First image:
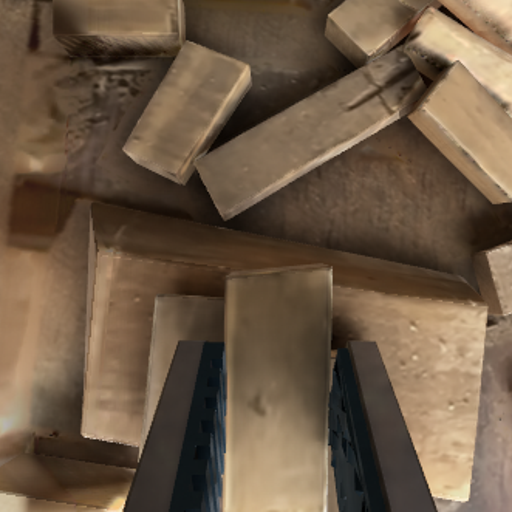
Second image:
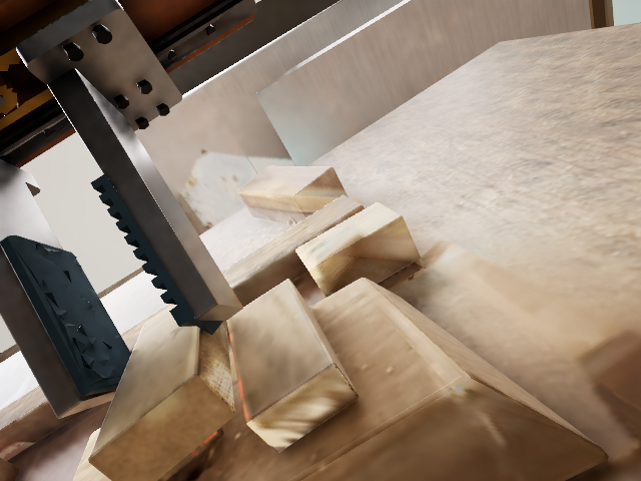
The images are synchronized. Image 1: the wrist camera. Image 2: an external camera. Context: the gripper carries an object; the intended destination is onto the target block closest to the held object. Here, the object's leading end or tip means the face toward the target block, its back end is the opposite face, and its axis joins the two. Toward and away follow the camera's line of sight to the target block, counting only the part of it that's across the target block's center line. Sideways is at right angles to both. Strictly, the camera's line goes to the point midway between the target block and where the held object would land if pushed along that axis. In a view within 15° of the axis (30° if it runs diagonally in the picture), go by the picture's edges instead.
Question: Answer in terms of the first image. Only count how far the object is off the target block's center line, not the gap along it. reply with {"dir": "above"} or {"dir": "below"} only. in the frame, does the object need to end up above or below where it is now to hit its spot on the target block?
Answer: {"dir": "below"}

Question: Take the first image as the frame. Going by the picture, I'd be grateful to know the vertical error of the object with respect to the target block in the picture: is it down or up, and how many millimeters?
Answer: Up, 3.6 mm

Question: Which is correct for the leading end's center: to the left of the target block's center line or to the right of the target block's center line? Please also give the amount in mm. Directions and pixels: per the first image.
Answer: 20.9 mm right

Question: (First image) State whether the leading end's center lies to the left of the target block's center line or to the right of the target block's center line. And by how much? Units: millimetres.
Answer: 20.9 mm right

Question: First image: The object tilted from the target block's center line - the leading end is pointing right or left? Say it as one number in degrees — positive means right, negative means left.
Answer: -1

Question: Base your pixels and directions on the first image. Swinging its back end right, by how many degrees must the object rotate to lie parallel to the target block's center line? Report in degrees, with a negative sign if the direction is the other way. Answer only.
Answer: -1

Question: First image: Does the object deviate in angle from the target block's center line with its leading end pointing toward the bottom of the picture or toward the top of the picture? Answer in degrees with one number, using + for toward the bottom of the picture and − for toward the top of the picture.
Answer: -9

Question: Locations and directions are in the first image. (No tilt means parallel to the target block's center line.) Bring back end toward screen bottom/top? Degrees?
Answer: Toward screen top, 9°

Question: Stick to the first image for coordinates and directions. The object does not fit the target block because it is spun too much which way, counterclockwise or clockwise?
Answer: counterclockwise
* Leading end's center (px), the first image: (275, 372)
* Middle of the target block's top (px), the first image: (193, 382)
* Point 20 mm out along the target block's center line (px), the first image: (171, 405)
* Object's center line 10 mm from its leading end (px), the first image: (276, 388)
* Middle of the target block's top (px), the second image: (270, 336)
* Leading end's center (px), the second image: (194, 379)
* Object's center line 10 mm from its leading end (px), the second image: (168, 352)
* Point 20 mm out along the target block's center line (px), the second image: (229, 286)
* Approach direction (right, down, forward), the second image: [0.45, 0.75, 0.48]
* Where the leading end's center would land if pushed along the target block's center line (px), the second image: (207, 392)
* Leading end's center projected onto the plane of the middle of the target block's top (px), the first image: (275, 367)

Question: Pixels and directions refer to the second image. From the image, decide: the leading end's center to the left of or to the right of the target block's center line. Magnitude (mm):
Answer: 21.1 mm left

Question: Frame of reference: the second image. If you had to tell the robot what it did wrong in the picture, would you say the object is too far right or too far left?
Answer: I'd say it's too far left.
